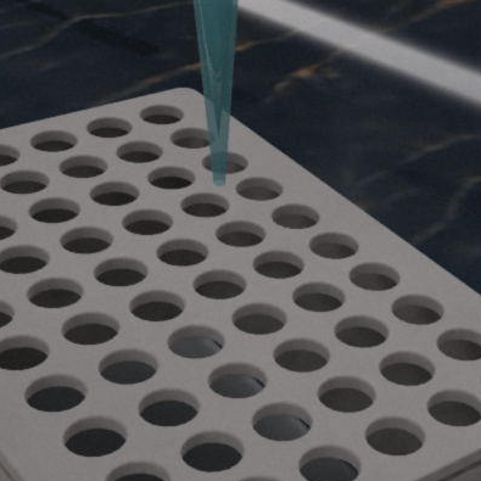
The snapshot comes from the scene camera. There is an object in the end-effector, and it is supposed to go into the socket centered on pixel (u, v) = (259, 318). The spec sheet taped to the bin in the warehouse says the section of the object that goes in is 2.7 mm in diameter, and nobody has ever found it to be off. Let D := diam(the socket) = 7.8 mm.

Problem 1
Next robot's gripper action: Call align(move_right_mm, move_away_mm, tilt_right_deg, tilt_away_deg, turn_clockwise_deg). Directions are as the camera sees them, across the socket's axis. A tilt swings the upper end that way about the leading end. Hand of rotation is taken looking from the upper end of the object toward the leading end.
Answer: align(6.0, -4.5, 1, 2, 0)
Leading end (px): [219, 182]
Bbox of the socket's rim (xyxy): [232, 303, 285, 333]
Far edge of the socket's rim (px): [259, 303]
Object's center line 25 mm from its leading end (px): [216, 16]
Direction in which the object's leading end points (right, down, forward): [-0.09, 0.81, 0.58]
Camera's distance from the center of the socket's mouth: 19.7 cm
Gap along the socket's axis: 20 mm
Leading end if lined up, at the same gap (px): [262, 200]
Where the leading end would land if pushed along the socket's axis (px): [218, 300]
